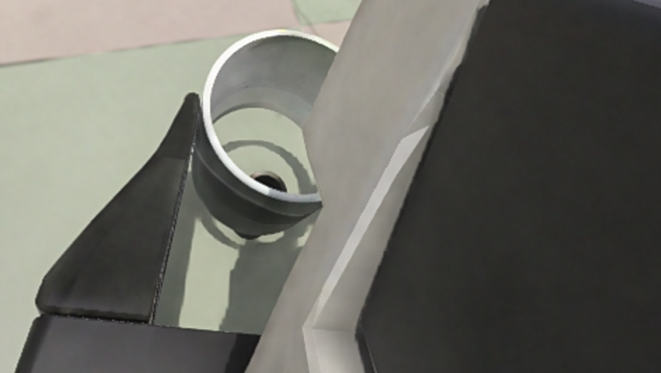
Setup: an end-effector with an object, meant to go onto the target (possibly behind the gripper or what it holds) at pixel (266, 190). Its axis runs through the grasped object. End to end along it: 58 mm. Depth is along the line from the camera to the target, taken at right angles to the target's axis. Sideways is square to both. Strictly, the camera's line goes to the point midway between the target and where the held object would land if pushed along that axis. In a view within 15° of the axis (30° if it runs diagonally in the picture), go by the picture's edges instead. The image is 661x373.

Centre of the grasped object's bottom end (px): (258,164)

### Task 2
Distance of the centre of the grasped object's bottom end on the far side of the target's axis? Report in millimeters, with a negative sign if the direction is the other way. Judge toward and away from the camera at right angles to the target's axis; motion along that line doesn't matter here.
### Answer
5.5
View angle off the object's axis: 20°
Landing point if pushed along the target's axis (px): (255,170)
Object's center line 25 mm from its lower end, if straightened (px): (272,135)

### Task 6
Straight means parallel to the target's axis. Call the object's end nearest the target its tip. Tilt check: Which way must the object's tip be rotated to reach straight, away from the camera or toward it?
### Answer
The tip must be rotated 8° toward the camera.

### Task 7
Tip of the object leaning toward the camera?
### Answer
No

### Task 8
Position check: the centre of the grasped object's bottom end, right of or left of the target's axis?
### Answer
Left
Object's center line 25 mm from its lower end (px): (271,144)
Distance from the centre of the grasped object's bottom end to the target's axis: 9.4 mm
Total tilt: 8°
